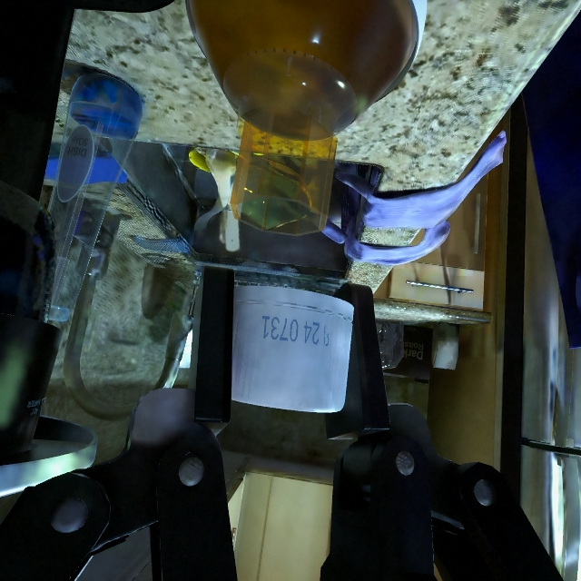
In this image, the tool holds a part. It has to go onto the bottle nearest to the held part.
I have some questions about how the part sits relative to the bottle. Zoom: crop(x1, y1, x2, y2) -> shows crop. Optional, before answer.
crop(170, 120, 530, 480)
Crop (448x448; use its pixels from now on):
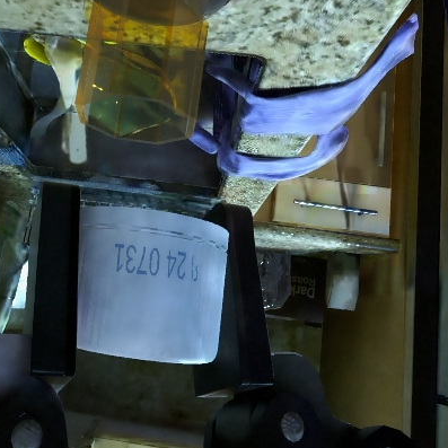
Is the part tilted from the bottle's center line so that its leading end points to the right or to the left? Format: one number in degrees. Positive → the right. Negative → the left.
-1
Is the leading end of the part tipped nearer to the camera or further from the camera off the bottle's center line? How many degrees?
Nearer, 1°
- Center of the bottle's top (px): [135, 121]
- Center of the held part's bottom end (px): [151, 224]
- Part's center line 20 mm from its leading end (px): [138, 326]
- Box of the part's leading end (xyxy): [76, 205, 228, 239]
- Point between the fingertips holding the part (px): [136, 209]
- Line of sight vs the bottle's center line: 68°
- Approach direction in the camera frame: [0.14, -0.97, 0.21]
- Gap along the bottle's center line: 20 mm
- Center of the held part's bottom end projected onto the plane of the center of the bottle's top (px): [165, 128]
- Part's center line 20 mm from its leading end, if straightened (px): [137, 326]
